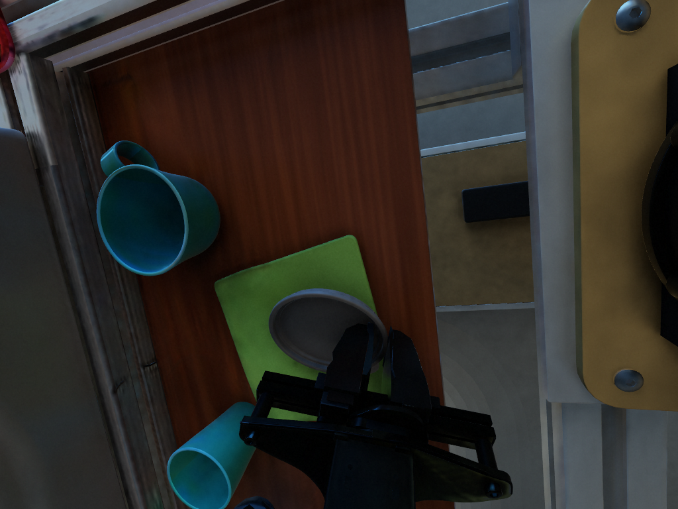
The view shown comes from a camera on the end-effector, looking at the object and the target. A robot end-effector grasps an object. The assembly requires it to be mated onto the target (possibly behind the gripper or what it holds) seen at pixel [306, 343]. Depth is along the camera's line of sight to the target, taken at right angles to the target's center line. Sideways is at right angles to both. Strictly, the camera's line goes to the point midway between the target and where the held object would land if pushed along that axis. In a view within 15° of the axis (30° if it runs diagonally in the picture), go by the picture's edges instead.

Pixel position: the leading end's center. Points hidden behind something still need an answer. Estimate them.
[329, 328]
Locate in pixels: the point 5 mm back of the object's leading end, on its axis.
[327, 335]
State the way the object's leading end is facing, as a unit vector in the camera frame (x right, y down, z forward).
[0.19, -0.61, 0.77]
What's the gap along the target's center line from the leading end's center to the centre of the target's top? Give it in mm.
13.5 mm
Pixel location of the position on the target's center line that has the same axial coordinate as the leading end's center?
[297, 353]
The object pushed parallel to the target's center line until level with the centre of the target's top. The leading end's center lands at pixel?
[336, 319]
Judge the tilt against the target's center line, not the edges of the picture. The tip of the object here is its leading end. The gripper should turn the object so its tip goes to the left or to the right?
So the tip goes to the right.
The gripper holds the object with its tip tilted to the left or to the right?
The tip is tilted to the left.
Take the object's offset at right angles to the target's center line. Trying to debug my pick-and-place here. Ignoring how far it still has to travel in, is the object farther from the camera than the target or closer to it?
Closer
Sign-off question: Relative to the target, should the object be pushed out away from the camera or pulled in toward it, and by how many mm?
Out away from the camera, 25.7 mm
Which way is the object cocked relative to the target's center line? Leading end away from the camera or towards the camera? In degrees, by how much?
Towards, 20 deg
